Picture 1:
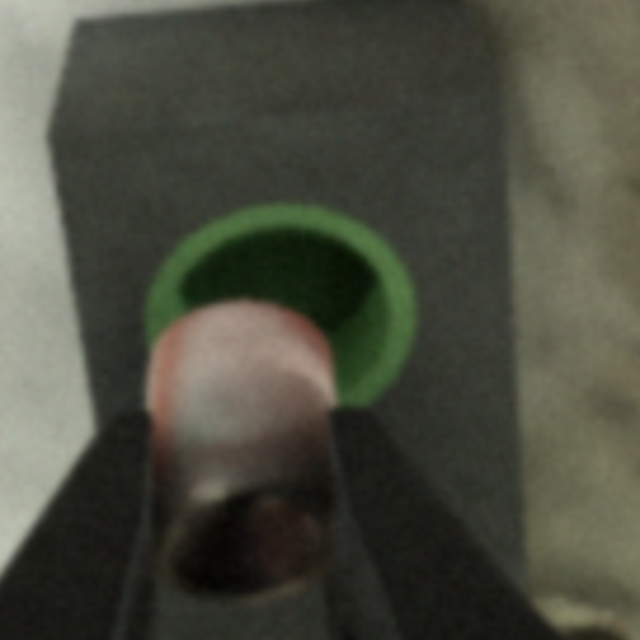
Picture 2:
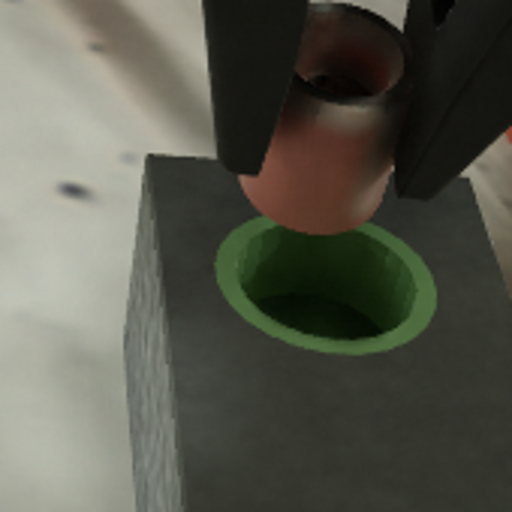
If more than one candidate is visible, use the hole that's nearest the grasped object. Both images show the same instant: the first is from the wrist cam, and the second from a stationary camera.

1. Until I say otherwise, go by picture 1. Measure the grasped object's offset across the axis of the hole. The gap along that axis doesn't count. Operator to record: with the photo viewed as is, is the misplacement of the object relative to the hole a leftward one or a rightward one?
Leftward

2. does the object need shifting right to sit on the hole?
yes

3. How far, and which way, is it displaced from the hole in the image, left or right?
3.3 mm left

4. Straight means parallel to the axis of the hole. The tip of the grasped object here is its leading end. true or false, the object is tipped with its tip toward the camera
true

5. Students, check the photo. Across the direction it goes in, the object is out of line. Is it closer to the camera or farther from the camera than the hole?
Closer
